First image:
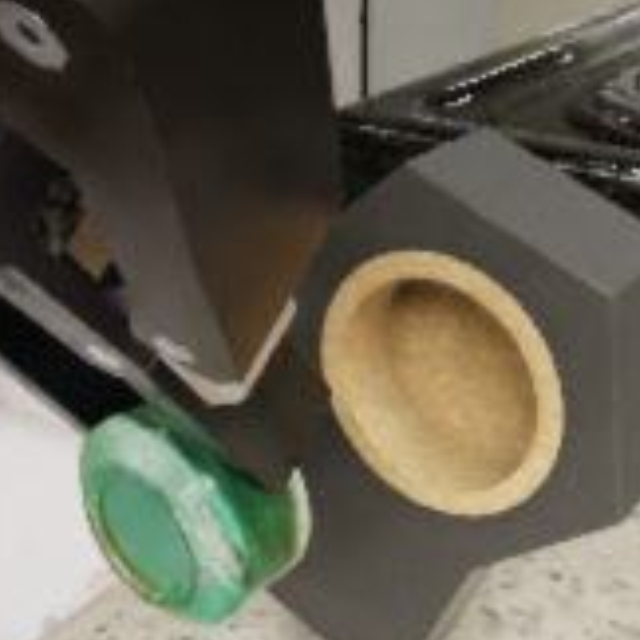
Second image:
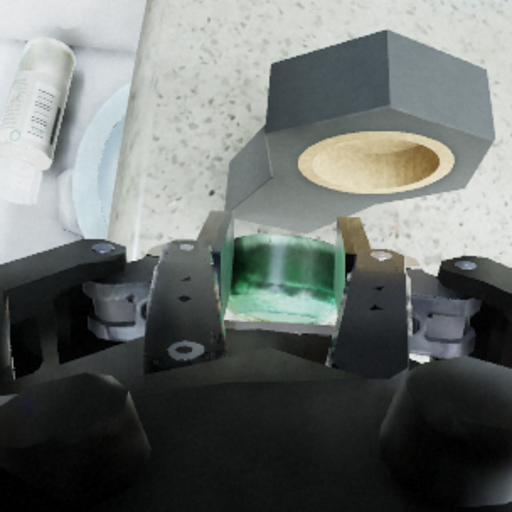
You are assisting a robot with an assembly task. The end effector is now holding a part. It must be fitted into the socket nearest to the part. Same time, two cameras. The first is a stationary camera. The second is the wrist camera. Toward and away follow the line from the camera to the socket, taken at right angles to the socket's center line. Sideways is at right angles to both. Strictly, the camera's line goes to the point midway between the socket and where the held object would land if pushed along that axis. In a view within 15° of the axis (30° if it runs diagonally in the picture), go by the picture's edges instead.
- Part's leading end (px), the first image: [231, 480]
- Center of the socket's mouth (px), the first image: [433, 390]
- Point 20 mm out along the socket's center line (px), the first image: [367, 437]
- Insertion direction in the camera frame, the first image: [0.61, -0.46, 0.64]
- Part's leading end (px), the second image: [285, 251]
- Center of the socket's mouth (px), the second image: [376, 166]
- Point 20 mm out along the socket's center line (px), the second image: [376, 224]
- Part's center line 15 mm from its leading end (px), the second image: [281, 295]
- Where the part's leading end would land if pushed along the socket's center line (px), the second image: [289, 175]
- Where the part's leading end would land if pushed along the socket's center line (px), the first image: [320, 421]
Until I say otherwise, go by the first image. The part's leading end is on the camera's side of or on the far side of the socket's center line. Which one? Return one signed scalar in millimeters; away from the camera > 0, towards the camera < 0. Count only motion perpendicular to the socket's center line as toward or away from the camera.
29
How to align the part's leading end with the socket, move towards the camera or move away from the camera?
Towards
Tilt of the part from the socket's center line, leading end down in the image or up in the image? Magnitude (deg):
1° down
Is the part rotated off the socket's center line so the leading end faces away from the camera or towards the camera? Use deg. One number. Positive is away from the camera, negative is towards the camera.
-1
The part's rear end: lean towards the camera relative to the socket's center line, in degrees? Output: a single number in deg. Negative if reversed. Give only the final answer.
-1
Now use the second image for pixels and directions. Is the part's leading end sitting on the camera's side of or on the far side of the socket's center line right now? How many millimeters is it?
10 mm to the far side
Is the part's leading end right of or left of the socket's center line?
Left
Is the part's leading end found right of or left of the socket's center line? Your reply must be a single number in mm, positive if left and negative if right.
29
